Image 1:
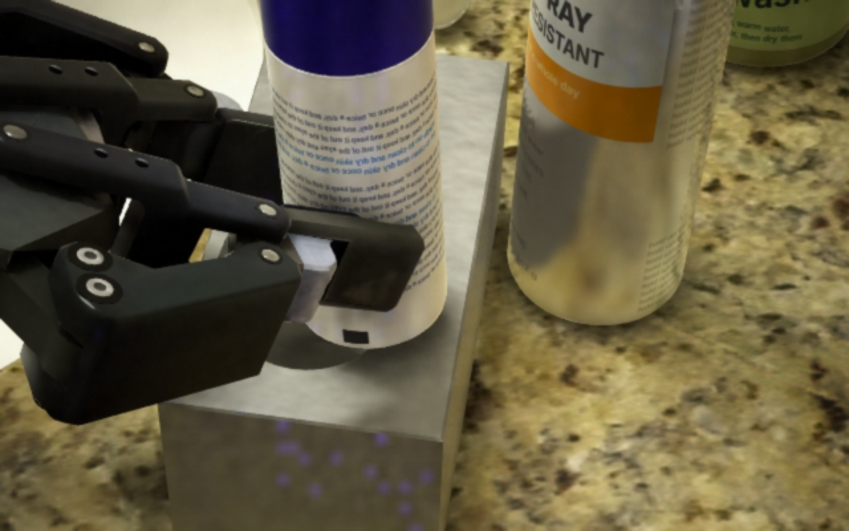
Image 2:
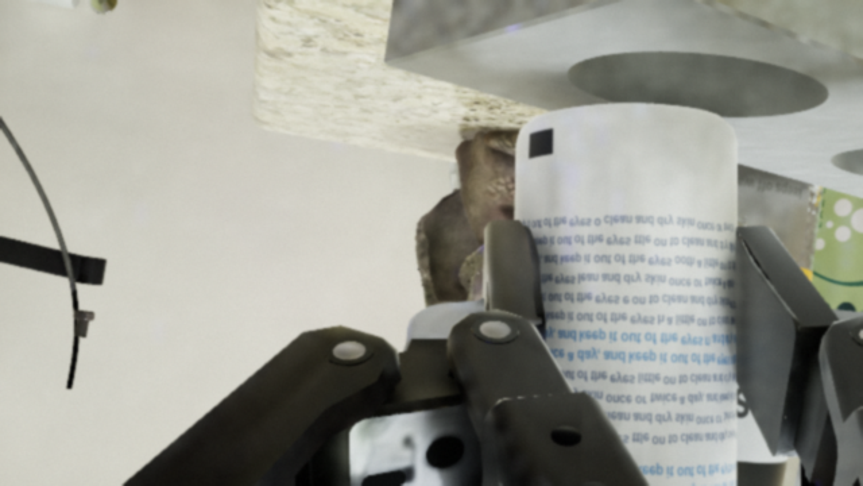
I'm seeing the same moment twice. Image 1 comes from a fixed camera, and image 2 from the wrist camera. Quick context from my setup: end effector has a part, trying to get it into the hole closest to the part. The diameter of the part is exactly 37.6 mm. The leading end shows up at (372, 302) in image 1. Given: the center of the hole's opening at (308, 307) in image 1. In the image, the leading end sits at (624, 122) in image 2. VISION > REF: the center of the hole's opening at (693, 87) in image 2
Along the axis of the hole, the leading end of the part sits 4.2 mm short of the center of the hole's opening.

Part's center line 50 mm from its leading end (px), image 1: (358, 145)
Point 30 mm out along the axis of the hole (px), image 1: (306, 224)
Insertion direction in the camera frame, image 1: [-0.02, 0.68, 0.74]
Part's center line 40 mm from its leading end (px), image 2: (621, 353)
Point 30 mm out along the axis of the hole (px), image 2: (669, 273)
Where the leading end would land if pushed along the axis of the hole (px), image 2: (627, 99)
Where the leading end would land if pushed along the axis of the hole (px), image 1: (372, 313)

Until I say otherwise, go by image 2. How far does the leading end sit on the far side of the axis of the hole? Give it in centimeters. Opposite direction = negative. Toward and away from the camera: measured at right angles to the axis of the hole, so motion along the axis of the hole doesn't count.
1.23

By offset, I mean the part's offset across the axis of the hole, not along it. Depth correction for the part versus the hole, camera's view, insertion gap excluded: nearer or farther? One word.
nearer

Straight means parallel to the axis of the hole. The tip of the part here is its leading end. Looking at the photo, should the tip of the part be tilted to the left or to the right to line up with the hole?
To the right.

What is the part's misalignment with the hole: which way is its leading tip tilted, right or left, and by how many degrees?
Left, 7 degrees

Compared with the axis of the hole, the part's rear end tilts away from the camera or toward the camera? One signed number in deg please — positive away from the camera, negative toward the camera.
0

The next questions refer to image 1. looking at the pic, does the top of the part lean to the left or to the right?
left

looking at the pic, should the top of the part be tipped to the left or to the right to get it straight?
right

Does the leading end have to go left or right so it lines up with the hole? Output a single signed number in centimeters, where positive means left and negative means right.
1.59

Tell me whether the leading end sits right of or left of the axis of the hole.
Right
